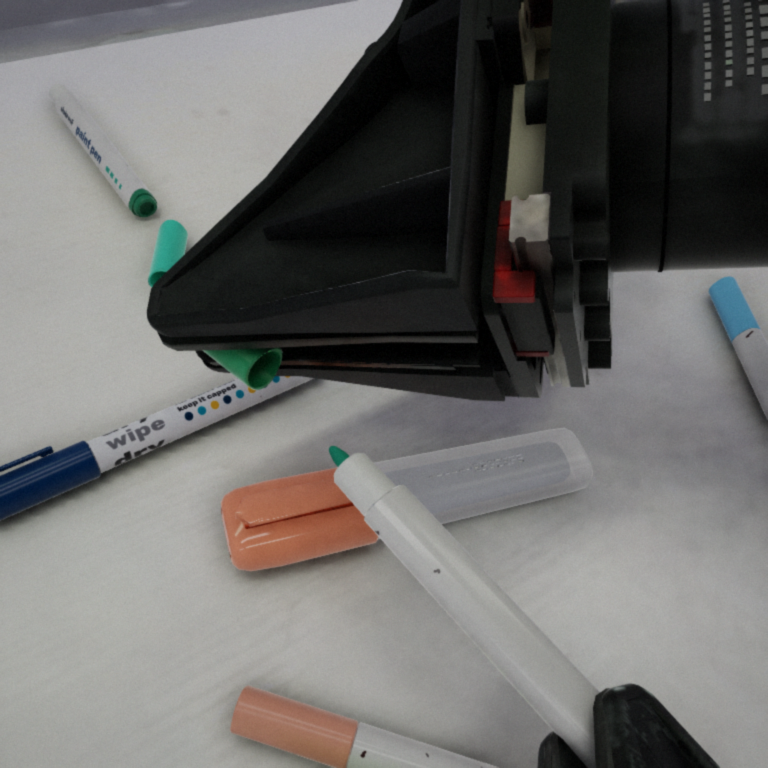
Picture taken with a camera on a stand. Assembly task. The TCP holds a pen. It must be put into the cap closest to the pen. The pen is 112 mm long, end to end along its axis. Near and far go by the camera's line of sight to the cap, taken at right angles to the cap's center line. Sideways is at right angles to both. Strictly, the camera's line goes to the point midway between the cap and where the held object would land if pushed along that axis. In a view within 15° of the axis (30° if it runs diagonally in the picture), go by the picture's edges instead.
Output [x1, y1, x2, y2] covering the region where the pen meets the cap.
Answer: [120, 290, 450, 620]
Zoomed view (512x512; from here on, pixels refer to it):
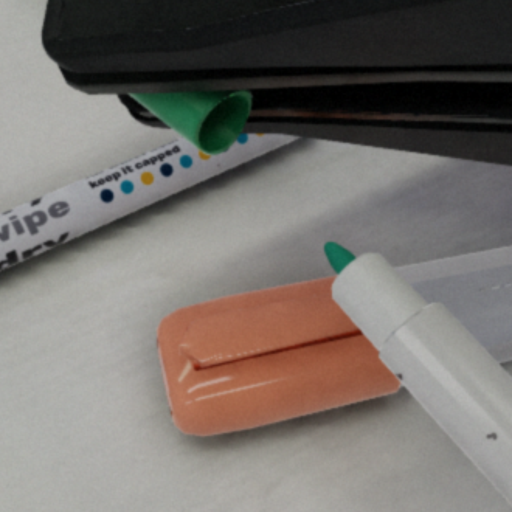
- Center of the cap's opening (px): (224, 123)
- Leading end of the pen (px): (326, 243)
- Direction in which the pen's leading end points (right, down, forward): [-0.66, -0.66, 0.35]
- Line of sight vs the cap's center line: 58°
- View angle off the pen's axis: 70°
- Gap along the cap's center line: 22.9 mm
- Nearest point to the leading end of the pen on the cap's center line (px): (332, 206)
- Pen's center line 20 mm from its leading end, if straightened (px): (427, 323)
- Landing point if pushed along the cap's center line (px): (221, 160)
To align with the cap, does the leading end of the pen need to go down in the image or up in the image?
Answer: Up
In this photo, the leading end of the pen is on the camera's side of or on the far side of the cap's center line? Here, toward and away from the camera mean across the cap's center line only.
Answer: Far side
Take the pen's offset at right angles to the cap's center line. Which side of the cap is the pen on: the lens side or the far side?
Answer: the far side
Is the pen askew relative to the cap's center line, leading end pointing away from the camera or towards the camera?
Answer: Towards
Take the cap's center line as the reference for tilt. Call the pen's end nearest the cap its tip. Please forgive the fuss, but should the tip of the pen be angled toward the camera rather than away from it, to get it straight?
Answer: No
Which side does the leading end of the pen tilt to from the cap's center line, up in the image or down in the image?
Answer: Up
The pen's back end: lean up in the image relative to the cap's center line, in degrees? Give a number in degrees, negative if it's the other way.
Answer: -9
